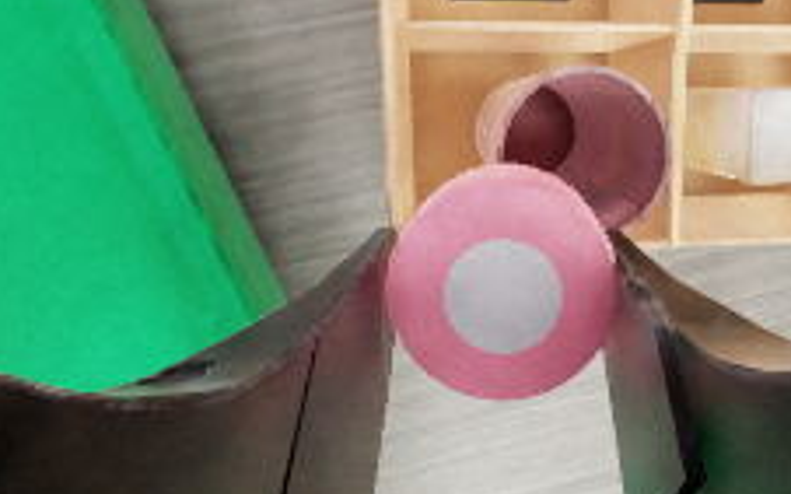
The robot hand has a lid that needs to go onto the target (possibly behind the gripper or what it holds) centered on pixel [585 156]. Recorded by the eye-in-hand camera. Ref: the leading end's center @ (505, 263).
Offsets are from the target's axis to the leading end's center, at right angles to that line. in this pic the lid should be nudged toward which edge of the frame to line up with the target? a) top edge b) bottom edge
a
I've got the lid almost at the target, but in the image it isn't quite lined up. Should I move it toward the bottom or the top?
top
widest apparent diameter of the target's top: 181 px
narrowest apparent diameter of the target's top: 175 px
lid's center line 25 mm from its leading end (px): (502, 297)
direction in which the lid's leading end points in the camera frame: [-0.03, -0.16, 0.99]
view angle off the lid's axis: 14.4°
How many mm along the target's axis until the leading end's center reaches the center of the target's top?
Can't tell exactly from nearly end-on: about 0 to 12 mm. A look from the side would help.
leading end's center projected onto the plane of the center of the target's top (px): (503, 256)
